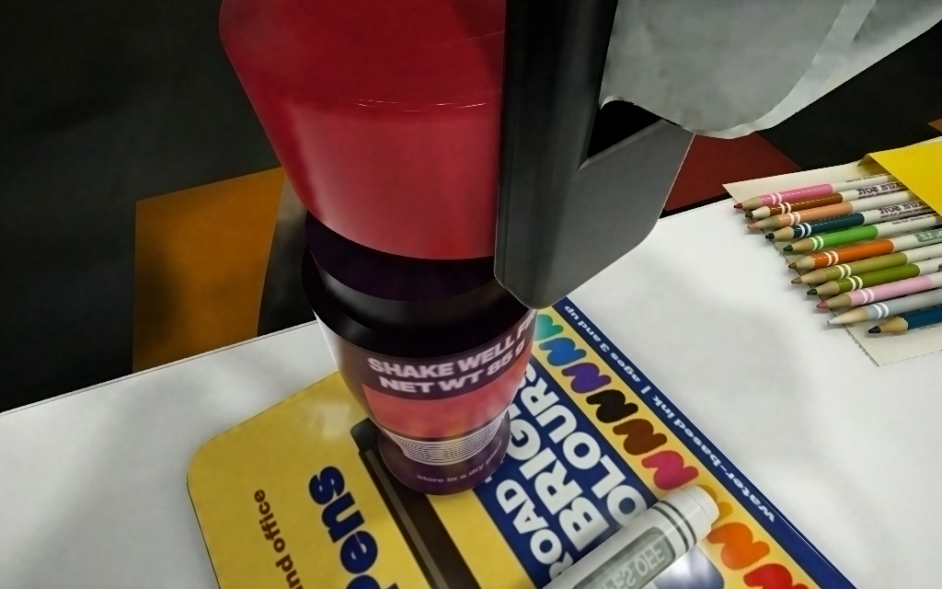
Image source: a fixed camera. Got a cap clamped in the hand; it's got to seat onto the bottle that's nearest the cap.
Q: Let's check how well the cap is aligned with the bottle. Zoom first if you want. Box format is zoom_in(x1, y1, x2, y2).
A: zoom_in(200, 0, 730, 530)
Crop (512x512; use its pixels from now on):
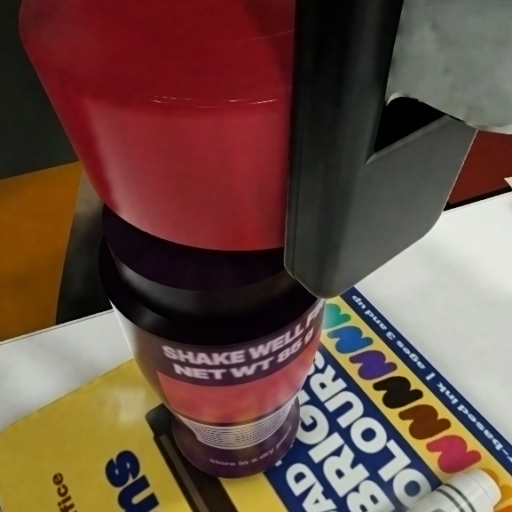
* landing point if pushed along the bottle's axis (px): [252, 222]

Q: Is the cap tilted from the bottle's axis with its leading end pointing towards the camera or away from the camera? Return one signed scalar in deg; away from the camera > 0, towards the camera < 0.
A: +3

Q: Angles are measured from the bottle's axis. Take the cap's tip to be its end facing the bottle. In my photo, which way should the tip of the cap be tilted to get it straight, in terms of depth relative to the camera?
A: Toward the camera
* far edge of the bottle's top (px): [211, 136]
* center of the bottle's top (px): [213, 203]

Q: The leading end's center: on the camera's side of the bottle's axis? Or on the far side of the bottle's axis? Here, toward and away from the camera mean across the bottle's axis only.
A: camera's side

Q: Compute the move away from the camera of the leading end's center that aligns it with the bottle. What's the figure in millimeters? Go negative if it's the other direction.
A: +5.9
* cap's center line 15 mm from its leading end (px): [240, 14]
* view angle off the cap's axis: 53 deg
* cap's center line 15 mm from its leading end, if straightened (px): [248, 10]
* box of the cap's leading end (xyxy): [83, 29, 422, 253]
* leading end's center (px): [250, 119]

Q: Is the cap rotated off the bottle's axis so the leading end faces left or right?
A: right

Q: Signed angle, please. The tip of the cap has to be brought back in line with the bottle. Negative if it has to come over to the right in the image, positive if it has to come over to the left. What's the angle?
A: 4°
